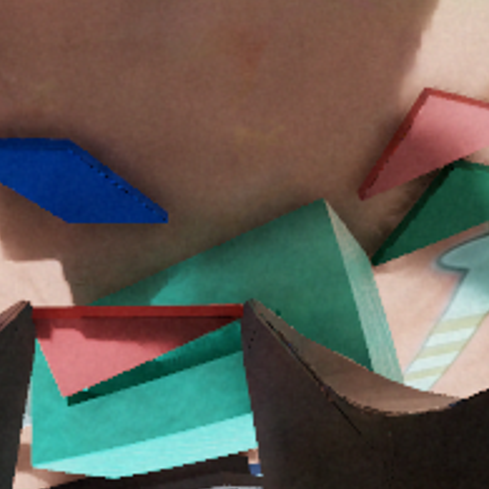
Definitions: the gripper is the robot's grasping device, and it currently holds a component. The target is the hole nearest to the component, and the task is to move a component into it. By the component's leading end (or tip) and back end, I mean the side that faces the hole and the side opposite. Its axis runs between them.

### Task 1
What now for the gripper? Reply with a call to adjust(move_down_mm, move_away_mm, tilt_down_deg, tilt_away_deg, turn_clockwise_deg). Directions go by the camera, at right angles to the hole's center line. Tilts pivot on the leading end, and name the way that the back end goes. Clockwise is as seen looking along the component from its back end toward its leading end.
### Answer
adjust(-0.4, -3.3, 1, -10, 0)
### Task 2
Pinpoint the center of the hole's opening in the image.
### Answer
(161, 365)
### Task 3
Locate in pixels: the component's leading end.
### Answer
(140, 359)
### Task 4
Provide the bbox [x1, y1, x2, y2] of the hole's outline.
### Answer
[66, 309, 285, 407]
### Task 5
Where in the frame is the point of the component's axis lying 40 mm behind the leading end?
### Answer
(38, 316)
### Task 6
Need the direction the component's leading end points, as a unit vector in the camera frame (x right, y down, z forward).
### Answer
[0.70, 0.41, 0.58]
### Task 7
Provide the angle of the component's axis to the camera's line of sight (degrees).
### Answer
52.1°
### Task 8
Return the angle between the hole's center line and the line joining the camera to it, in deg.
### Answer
39.4°
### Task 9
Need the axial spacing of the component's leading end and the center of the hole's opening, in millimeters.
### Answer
6.8 mm
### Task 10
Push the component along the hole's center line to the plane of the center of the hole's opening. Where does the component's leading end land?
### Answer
(153, 363)
